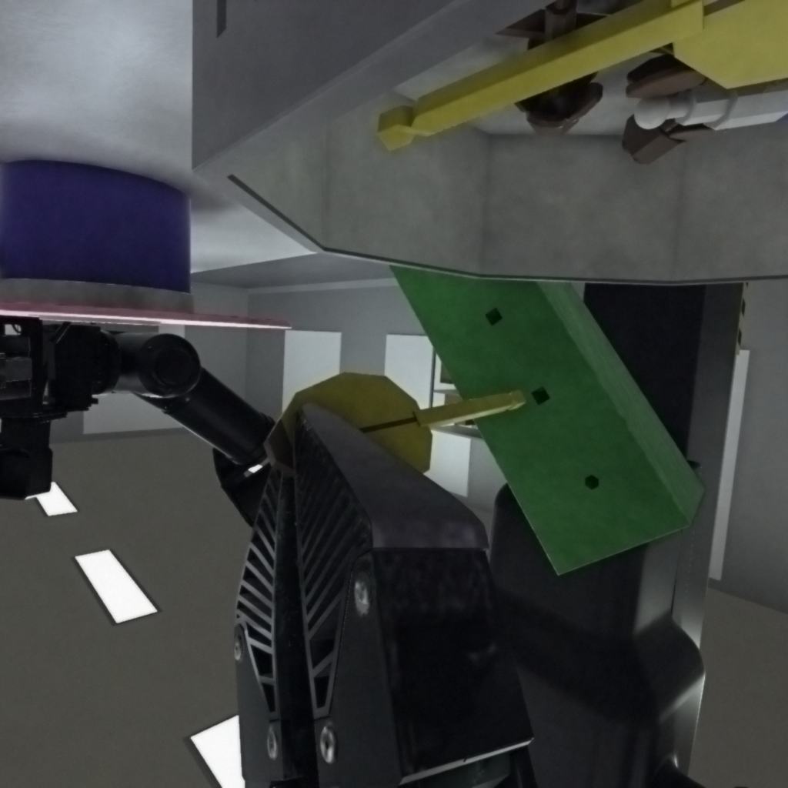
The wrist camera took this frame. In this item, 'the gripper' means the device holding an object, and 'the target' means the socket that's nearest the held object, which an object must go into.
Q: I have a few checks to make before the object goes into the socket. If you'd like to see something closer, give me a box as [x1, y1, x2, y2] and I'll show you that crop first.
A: [450, 350, 580, 480]
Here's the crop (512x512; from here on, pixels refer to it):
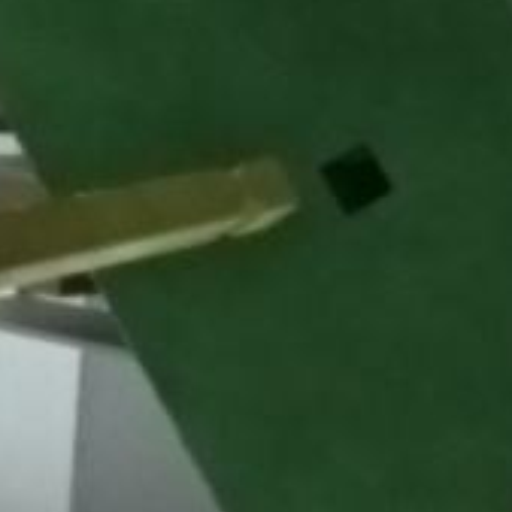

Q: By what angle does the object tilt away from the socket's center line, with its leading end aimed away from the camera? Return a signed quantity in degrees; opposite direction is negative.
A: -13.2

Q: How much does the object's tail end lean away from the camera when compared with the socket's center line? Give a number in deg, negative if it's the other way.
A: 13.2

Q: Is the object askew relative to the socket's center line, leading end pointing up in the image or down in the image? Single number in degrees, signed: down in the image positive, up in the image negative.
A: -1.1

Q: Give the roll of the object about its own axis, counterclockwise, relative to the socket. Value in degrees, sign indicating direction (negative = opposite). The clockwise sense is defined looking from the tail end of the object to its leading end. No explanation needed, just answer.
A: 0.3
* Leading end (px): (270, 193)
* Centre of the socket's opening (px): (355, 179)
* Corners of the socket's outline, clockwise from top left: (317, 169), (365, 140), (394, 189), (346, 218)
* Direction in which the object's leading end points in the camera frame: [0.74, -0.12, 0.67]
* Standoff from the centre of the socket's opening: 22.3 mm
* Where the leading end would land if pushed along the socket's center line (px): (354, 177)
